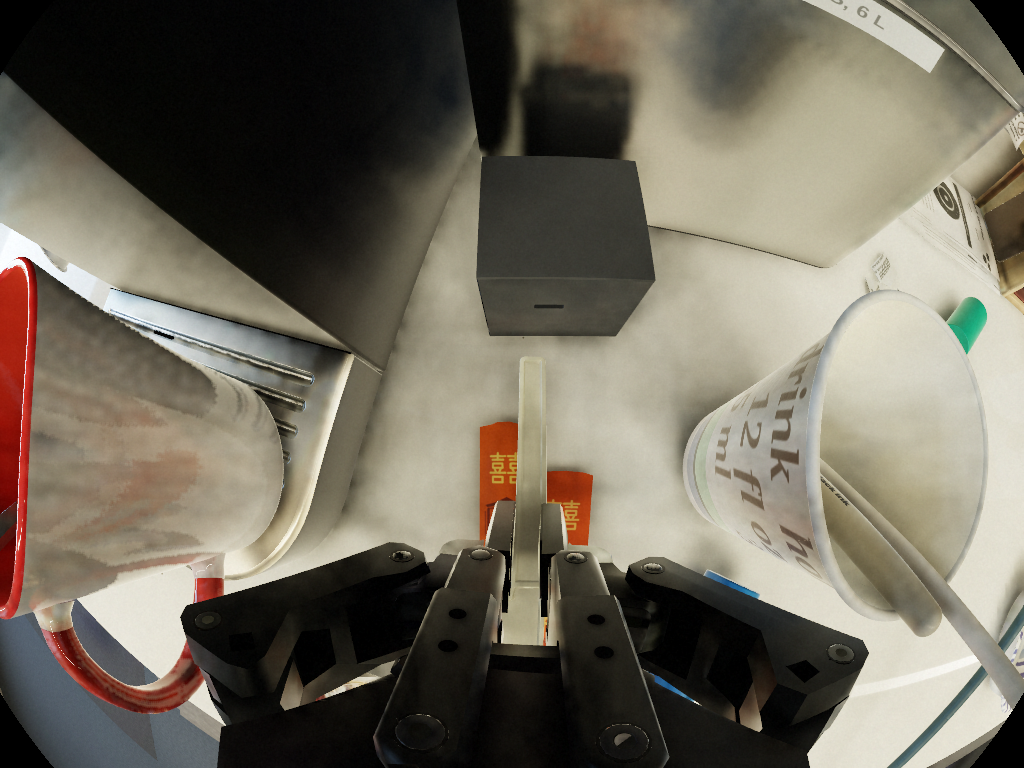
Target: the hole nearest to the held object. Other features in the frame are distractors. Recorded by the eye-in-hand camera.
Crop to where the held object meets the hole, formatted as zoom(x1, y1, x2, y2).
zoom(410, 230, 620, 440)
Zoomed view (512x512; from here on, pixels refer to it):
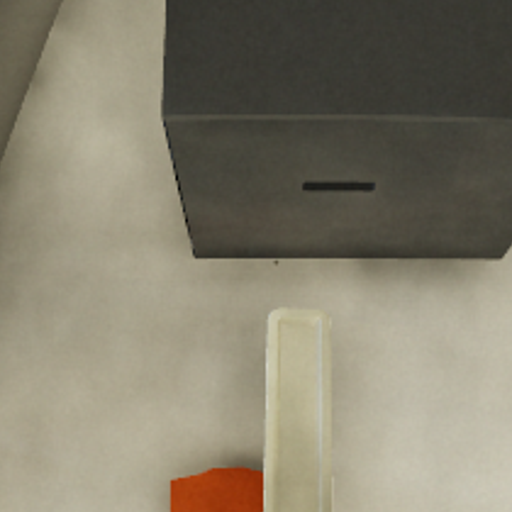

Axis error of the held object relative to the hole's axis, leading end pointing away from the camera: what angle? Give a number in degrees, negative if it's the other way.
1

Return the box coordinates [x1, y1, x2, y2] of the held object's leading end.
[267, 308, 330, 314]

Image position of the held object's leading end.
(299, 311)

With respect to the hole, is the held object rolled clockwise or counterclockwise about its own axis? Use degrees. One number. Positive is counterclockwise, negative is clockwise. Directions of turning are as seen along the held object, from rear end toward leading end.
-1

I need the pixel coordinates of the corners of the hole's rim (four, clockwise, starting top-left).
(303, 181), (376, 182), (373, 191), (302, 191)

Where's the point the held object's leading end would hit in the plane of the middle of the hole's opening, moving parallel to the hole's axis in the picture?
(297, 183)

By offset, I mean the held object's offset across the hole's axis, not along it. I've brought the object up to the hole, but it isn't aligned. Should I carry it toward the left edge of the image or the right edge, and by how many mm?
The right edge, 7 mm

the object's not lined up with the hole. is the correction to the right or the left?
to the right

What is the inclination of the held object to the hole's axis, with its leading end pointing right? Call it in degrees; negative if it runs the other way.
1

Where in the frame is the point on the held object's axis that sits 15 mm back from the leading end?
(298, 408)

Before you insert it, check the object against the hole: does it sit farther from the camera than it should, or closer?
Closer

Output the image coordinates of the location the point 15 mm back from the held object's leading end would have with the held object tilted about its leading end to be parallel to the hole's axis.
(300, 408)

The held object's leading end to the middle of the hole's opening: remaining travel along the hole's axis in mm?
21 mm
